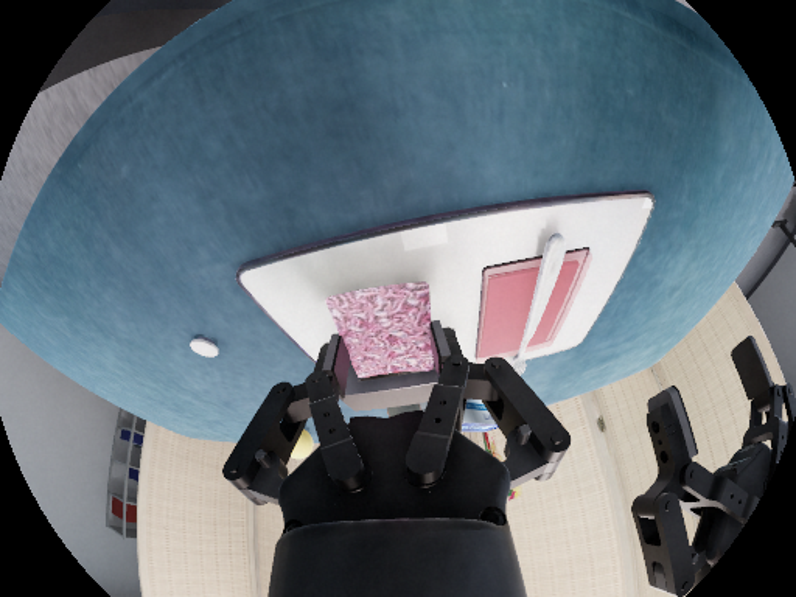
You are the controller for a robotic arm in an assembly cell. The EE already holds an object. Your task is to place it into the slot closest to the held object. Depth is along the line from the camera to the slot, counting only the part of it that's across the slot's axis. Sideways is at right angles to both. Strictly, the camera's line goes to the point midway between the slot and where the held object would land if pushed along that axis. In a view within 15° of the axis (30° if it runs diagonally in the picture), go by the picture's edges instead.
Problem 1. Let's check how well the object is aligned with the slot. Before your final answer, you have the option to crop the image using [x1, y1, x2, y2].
[320, 280, 480, 440]
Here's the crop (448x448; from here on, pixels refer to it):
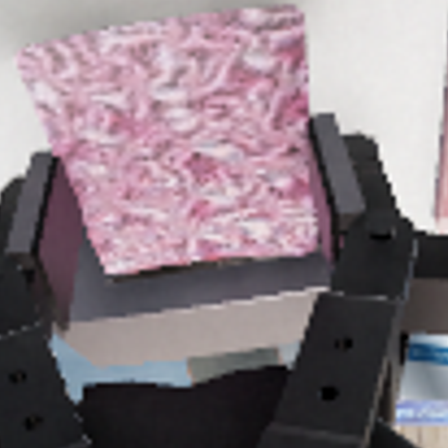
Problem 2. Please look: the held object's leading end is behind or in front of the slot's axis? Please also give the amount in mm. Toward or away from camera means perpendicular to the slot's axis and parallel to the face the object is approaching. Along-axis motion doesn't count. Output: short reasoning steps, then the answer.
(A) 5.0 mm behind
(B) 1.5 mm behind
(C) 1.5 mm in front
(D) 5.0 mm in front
Leading end at (211, 262), slot at (211, 260)
Gap along the axis ≈ 9.9 mm
Pushed straight in, it lands at (218, 275)
Its miss has a component of 16.5 px toward the viewer
Scale that way ≈ 3.28 px/mm
Offset = 16.5 / 3.28 = 5.0 mm
Answer: D
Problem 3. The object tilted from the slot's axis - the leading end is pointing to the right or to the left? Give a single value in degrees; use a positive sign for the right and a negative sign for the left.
-8
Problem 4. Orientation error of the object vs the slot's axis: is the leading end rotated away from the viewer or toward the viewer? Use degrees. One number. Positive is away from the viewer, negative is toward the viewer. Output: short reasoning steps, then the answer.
Leading end at (211, 262)
50 mm back along its center line: (182, 144)
If it were straight, that would be at (162, 174)
The difference has a component of 18.4 px away from the viewer
At about 3.97 px/mm, that's 18.4 / 3.97 = 4.6 mm
Its tail end leans asin(4.6 / 50) = 5° that way, so its leading end points toward the viewer
Answer: -5
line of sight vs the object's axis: 31°
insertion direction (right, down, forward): [0.20, 0.59, 0.78]
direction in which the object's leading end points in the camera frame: [0.11, 0.71, 0.70]
